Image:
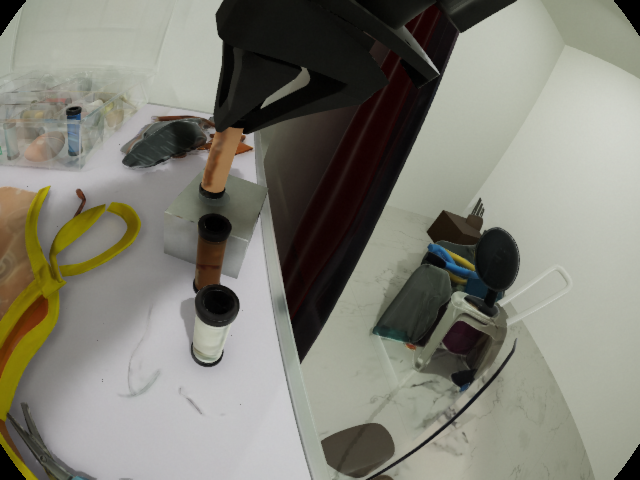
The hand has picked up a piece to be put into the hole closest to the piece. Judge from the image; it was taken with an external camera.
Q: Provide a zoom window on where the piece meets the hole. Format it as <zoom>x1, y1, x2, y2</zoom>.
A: <zoom>130, 90, 250, 210</zoom>
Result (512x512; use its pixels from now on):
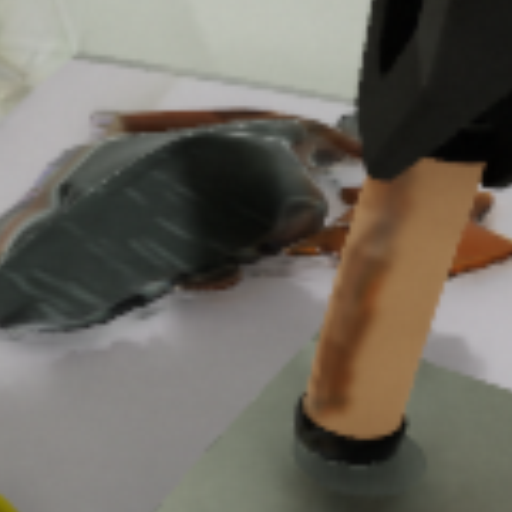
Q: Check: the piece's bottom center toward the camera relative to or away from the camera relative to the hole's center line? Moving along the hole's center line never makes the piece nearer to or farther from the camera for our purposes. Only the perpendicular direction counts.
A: toward
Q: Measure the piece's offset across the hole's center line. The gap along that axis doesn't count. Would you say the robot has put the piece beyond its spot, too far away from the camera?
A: No
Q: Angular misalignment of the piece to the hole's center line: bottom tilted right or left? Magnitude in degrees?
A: left, 1°
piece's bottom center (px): (346, 435)
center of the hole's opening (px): (359, 454)
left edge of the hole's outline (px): (292, 442)
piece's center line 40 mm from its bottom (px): (403, 206)
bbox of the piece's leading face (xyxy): [291, 405, 401, 468]
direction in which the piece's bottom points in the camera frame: [-0.40, 0.74, 0.54]
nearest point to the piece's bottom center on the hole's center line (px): (364, 431)
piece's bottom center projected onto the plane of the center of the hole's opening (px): (342, 459)
